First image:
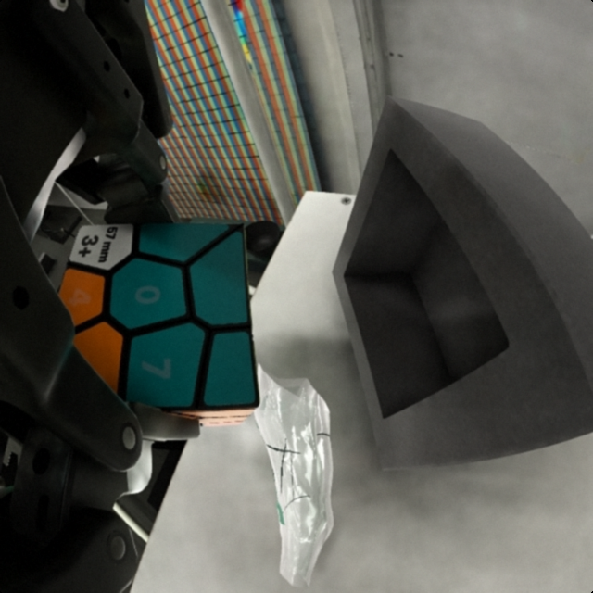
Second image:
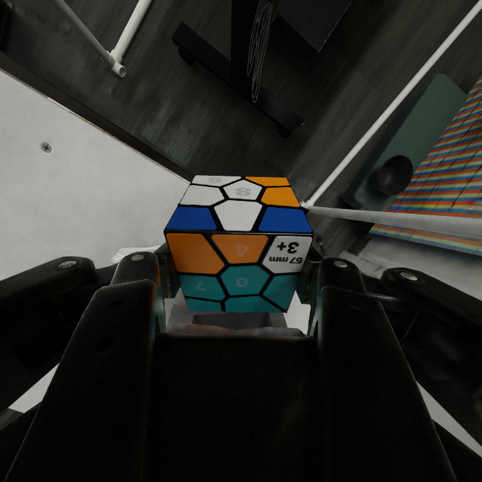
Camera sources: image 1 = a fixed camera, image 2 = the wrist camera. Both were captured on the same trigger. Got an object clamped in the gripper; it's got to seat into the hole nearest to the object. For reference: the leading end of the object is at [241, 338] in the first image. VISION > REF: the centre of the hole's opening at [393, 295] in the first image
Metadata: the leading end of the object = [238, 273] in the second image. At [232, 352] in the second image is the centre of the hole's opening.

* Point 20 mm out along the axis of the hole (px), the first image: [329, 301]
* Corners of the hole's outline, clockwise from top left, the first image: [390, 147], [511, 346], [383, 419], [343, 275]
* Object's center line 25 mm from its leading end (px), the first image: [172, 339]
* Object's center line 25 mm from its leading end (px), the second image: [239, 246]
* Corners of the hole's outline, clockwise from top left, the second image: [193, 315], [268, 311], [291, 408], [175, 419]
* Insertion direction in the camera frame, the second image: [-0.02, 0.85, 0.53]
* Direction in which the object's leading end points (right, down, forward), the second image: [-0.02, 0.77, 0.64]
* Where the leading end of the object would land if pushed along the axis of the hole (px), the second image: [237, 315]
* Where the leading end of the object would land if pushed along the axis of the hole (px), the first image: [360, 326]
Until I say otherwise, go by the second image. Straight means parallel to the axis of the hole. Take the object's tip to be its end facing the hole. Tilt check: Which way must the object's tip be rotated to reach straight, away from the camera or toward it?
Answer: The tip must be rotated 8° toward the camera.
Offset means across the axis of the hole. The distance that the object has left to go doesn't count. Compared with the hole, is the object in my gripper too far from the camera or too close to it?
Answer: It's too far from the camera.
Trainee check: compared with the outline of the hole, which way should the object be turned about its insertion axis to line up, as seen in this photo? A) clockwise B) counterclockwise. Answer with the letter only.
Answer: B
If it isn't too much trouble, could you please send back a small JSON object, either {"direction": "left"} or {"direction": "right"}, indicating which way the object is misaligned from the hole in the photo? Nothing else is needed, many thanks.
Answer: {"direction": "right"}
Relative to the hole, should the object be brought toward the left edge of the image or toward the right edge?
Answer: It should be brought toward the left edge.
